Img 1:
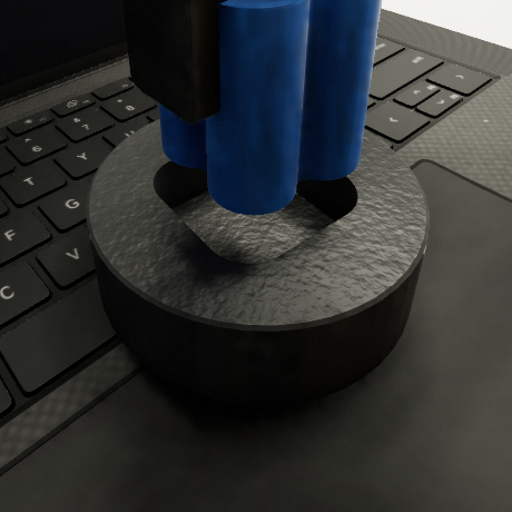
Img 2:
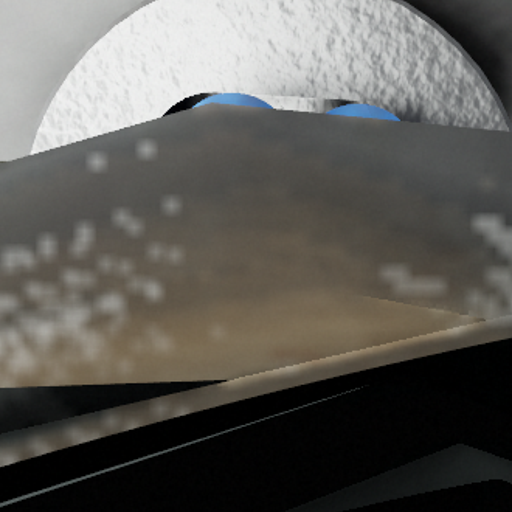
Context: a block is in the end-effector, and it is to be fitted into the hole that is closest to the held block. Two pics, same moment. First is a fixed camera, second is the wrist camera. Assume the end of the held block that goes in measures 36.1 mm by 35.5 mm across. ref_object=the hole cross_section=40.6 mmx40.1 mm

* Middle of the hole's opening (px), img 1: [252, 185]
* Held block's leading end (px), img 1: [257, 150]
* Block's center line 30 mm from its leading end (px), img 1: [260, 22]
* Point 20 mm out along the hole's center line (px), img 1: [253, 115]
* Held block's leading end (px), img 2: [289, 221]
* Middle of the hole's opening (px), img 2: [274, 227]
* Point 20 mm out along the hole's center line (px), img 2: [275, 256]
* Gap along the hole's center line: 13 mm
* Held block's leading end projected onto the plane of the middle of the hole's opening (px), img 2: [288, 203]
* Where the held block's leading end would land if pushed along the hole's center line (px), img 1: [256, 197]

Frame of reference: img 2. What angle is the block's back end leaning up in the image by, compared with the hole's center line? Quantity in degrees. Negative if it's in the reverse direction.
-1

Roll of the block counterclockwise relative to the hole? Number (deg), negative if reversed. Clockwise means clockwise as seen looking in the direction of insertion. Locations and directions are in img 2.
-2

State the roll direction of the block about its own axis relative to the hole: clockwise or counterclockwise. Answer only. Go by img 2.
Clockwise

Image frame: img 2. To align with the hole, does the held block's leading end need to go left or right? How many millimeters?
Left, 2 mm

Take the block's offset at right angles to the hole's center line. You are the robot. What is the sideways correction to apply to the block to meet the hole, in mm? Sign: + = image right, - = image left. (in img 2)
-2 mm

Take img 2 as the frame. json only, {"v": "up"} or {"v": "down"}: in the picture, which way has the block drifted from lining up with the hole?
{"v": "up"}
